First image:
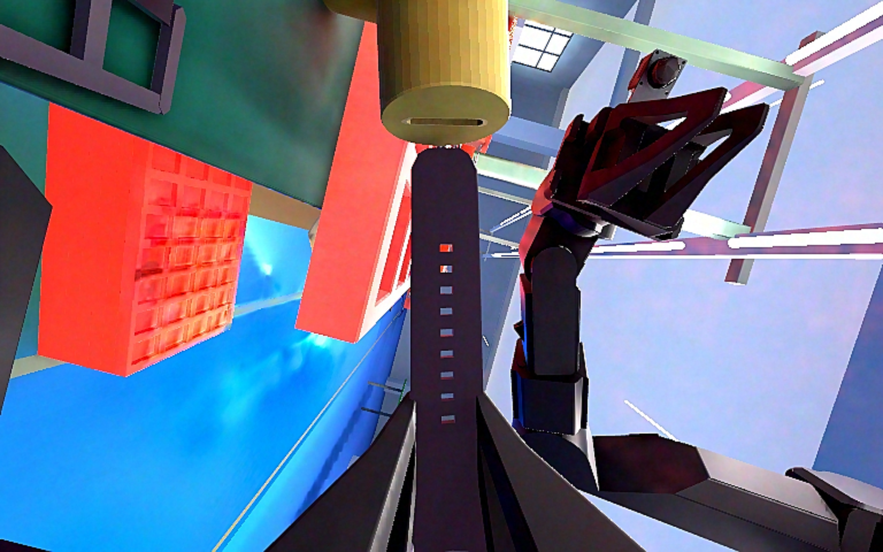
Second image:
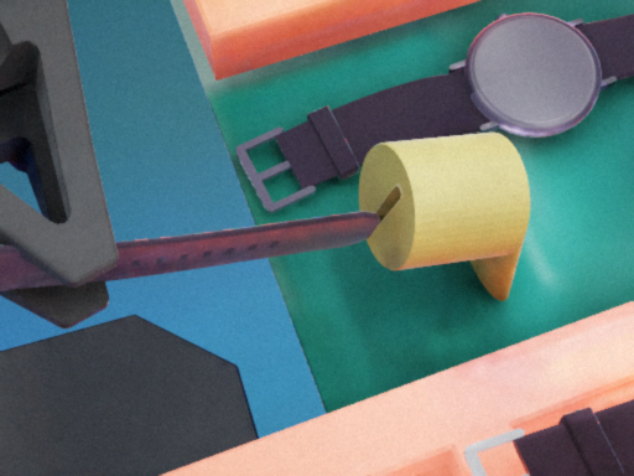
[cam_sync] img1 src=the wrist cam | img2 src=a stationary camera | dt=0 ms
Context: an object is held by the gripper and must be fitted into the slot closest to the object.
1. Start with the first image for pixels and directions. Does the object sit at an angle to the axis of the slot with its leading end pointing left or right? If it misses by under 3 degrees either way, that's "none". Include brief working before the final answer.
Leading end at [443, 148]
50 mm back along its center line: [449, 313]
If it were straight, that would be at [450, 312]
The difference has a component of 0.8 px left
At about 3.28 px/mm, that's 0.8 / 3.28 = 0.2 mm
Its tail end leans asin(0.2 / 50) = 0° that way
Answer: none
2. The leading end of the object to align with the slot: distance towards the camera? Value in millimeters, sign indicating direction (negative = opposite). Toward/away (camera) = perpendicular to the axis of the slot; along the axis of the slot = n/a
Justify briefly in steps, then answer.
The first image: leading end at [443, 148], slot at [445, 121]
The second image: leading end at [373, 226], slot at [385, 207]
Let g be the gap along the axis, d the offset away from the first image's camera, and s the offset to the right in the first image
s ≈ -0.9 mm
In the first image it looks 7.4 mm out along the axis: 0.91 g + 0.42 d = 7.4
In the second image it looks 5.1 mm across the axis (down is positive): 0.84 d - 0.54 s = 5.1
Solving: g = 5.6 mm, d = 5.5 mm
Answer: 5.5
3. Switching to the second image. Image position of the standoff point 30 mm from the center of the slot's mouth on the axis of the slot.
[288, 218]
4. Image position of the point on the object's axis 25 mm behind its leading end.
[290, 235]
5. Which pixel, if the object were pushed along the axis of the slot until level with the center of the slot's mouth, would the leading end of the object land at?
[391, 224]
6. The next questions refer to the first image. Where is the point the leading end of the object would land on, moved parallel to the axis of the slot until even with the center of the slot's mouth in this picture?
[442, 130]
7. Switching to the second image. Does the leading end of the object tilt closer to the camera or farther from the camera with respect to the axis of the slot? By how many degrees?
1 degree closer
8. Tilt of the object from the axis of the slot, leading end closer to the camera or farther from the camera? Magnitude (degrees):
1 degree closer
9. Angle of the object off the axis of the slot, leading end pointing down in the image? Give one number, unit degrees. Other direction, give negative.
1
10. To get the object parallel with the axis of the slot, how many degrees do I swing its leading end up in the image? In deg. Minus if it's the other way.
1
